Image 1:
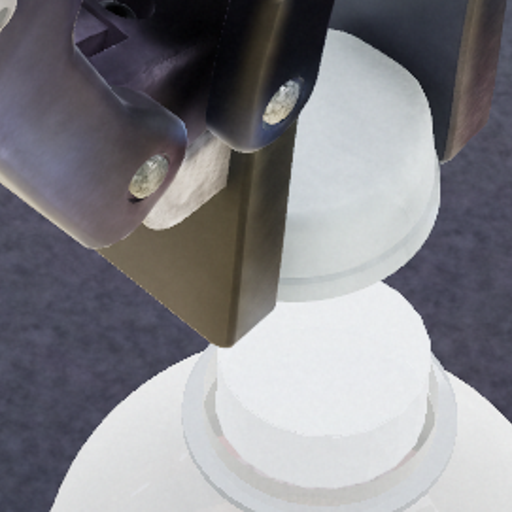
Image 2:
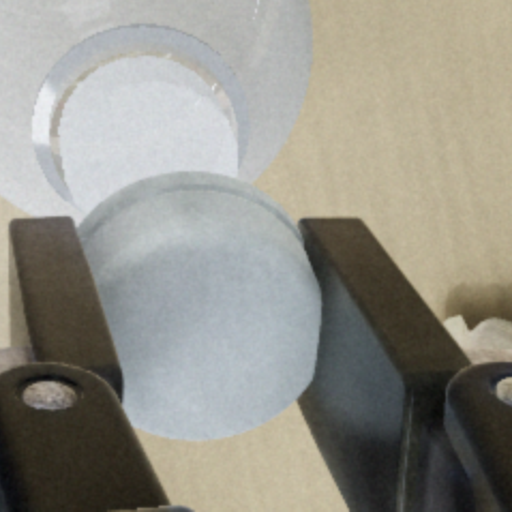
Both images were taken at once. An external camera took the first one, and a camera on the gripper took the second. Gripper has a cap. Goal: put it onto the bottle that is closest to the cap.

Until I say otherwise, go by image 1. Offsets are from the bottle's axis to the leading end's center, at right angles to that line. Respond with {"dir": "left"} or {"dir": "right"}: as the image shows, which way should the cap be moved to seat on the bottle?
{"dir": "right"}
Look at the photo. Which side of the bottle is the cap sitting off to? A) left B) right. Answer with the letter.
A
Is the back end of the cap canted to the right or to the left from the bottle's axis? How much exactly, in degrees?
Left, 5°
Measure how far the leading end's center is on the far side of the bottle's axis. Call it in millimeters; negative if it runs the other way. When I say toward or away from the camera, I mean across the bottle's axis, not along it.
1.7
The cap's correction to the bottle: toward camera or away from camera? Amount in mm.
Toward camera, 1.7 mm.
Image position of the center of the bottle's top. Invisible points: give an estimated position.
(324, 349)
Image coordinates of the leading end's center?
(299, 196)
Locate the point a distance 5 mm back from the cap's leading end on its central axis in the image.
(297, 163)
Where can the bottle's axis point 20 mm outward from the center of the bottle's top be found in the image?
(332, 228)
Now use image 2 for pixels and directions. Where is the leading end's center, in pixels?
(183, 279)
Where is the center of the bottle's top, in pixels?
(150, 163)
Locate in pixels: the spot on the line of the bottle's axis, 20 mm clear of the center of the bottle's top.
(173, 237)
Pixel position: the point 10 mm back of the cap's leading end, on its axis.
(199, 333)
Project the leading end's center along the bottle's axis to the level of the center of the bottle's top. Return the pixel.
(156, 190)
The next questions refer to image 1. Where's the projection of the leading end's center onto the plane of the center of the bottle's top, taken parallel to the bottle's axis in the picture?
(291, 334)
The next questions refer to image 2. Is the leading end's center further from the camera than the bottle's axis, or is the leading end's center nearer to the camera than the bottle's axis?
Further
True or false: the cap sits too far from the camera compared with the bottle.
True
